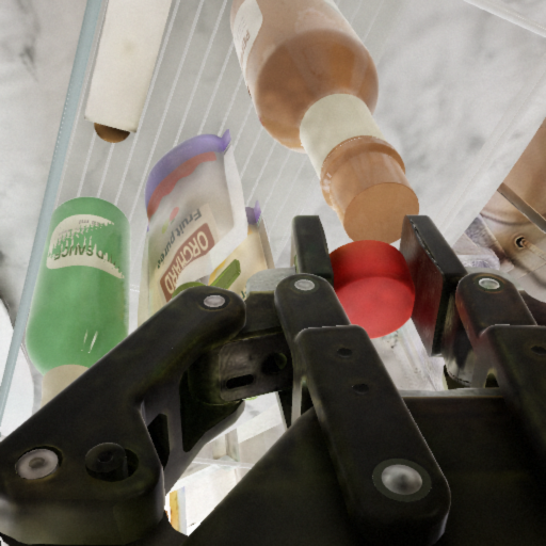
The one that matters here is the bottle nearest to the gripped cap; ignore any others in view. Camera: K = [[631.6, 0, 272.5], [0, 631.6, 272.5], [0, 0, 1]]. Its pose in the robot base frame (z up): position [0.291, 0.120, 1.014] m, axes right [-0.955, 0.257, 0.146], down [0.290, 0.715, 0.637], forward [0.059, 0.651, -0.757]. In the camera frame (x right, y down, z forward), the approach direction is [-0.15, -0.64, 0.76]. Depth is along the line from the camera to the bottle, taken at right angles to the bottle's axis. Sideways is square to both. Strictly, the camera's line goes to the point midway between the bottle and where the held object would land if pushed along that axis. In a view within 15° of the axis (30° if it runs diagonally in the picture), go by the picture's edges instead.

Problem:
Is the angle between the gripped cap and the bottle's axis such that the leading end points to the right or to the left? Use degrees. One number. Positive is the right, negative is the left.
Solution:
8

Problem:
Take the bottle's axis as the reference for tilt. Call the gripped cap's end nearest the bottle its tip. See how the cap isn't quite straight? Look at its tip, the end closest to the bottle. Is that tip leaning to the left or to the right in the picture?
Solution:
Right

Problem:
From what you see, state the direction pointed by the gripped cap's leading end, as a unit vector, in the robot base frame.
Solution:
[-0.13, -0.03, -0.99]

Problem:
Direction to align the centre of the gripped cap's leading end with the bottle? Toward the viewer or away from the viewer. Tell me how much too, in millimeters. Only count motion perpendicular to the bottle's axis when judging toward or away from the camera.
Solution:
0 mm

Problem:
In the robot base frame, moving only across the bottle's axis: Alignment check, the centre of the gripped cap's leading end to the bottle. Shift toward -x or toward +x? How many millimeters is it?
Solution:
11 mm -x

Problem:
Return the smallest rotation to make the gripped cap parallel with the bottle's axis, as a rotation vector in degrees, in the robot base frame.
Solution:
[2, -8, 0]

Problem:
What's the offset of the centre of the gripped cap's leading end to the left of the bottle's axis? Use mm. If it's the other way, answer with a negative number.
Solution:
11

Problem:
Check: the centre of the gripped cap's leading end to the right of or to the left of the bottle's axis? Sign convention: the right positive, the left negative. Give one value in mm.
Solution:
-11

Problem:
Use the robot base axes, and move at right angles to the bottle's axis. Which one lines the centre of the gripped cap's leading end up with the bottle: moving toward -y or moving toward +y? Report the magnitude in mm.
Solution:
2 mm -y

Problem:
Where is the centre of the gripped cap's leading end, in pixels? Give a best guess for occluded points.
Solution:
(361, 275)

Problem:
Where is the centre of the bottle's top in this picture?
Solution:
(381, 216)

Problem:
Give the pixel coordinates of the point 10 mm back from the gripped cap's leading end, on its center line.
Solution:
(366, 302)

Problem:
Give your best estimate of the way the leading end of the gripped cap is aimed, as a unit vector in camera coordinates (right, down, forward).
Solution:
[-0.03, -0.69, 0.72]

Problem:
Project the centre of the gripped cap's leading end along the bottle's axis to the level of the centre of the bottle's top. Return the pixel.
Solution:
(344, 233)
